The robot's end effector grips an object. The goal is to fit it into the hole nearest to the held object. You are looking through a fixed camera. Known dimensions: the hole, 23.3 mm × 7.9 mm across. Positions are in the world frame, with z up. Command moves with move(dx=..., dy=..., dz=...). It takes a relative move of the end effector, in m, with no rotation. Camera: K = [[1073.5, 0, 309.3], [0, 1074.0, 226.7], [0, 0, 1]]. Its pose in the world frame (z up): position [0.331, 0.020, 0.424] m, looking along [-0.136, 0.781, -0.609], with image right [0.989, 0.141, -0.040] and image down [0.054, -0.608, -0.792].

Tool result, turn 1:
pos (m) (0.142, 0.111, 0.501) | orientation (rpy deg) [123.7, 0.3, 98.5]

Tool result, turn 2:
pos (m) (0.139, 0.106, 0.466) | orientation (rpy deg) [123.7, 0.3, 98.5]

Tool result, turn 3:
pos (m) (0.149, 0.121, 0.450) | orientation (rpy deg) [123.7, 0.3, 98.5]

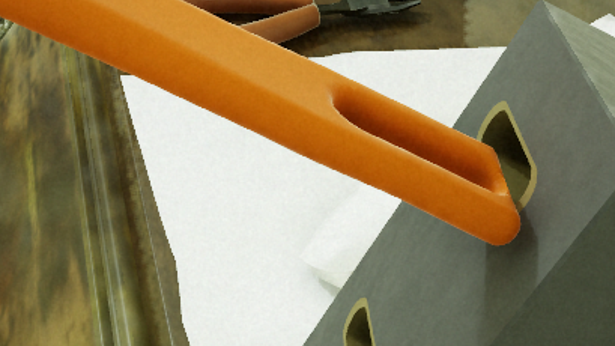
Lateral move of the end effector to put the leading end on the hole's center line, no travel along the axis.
move(dx=-0.001, dy=0.011, dz=0.001)
